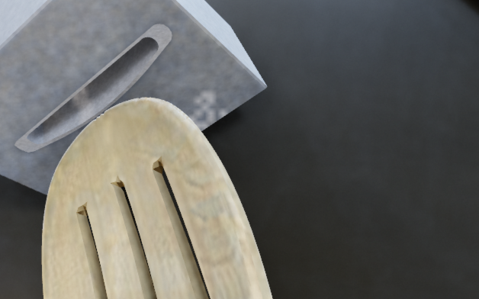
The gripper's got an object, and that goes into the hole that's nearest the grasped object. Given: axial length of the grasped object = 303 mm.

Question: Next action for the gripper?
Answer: Tilt the object's rear end 3 deg to the left and 3 deg toward the viewer, pivoting on its leading end. Shift the object 4.5 mm away from the viewer. Then push it straight in.
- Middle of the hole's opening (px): x=94, y=98
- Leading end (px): x=100, y=117
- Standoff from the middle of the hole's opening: 12.9 mm
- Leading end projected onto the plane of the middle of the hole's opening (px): x=95, y=88
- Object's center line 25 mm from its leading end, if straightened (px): x=112, y=187
